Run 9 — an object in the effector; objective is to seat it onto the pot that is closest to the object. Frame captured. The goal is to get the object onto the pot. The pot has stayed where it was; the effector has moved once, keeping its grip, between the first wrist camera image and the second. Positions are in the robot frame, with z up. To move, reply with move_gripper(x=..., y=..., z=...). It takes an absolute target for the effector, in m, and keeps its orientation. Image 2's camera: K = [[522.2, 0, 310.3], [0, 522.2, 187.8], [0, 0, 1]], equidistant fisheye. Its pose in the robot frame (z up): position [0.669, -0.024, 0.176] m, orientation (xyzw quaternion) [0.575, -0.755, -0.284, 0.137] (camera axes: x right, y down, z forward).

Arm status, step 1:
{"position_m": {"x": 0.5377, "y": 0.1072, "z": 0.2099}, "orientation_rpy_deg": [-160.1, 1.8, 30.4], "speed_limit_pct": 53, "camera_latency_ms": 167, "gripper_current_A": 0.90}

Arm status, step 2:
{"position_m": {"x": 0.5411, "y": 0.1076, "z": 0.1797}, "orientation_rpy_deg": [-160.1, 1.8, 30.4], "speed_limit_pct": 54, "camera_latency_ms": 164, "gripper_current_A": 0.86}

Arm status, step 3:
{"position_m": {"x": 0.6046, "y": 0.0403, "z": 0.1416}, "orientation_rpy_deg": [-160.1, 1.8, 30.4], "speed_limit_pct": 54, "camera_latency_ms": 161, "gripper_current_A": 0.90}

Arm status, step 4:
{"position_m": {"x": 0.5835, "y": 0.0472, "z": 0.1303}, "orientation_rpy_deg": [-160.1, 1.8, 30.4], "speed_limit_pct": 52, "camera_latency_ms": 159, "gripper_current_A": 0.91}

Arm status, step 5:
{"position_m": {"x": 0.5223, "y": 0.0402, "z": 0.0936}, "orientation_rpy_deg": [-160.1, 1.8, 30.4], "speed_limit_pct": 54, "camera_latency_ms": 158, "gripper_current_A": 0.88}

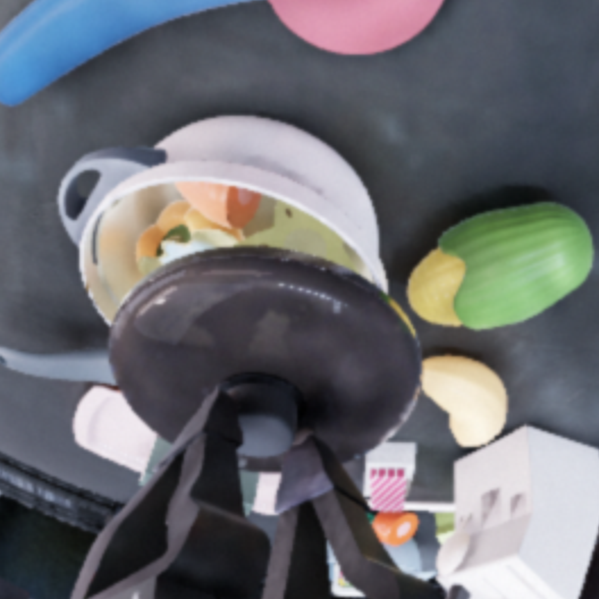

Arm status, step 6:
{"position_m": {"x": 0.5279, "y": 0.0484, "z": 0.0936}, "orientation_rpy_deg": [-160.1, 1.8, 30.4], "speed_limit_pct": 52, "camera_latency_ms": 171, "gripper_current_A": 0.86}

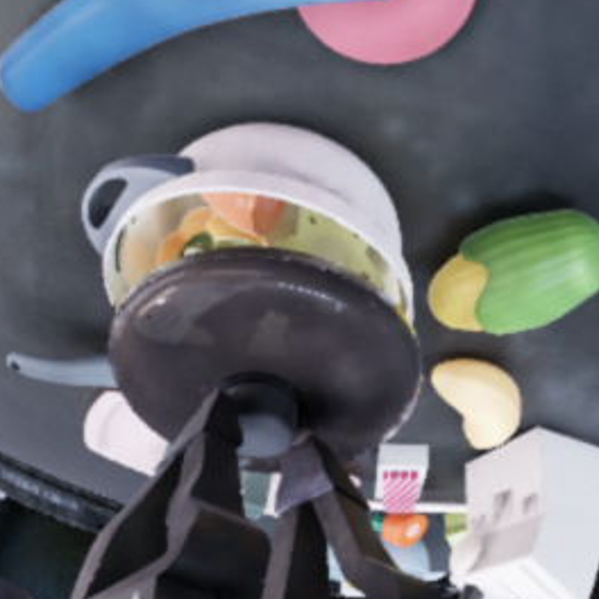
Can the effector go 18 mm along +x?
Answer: move_gripper(x=0.5459, y=0.0484, z=0.0936)
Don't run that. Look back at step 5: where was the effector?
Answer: {"x": 0.5223, "y": 0.0402, "z": 0.0936}
